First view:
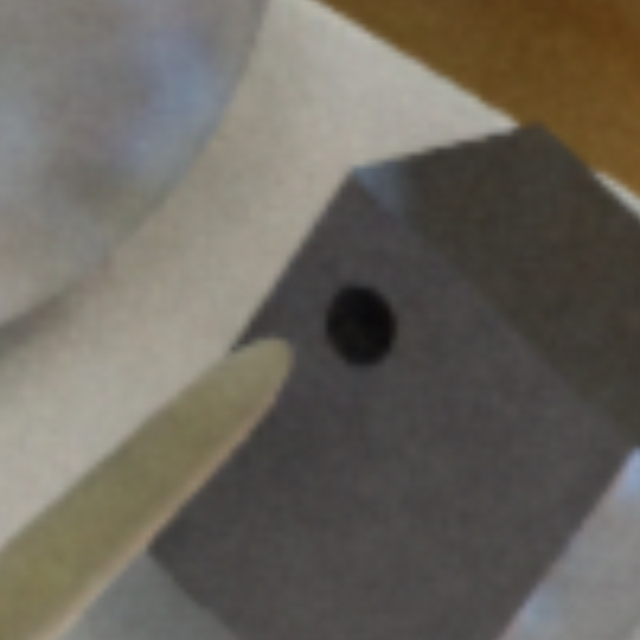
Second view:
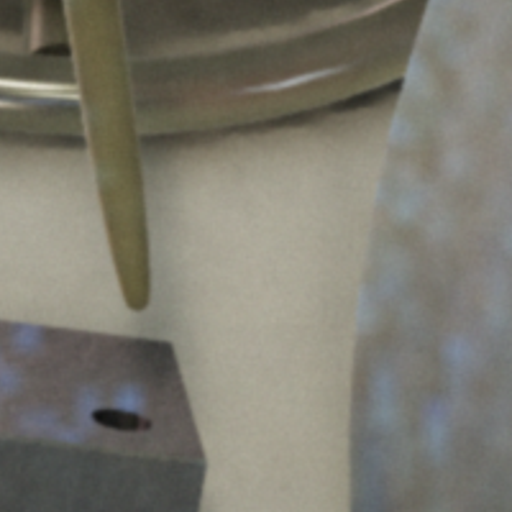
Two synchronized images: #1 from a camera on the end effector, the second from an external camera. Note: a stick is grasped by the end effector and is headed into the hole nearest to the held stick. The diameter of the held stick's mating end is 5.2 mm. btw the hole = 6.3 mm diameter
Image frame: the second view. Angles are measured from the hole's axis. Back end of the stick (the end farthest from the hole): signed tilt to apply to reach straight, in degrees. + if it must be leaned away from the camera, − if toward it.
19°
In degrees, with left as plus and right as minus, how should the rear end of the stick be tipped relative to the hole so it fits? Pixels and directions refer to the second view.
-15°
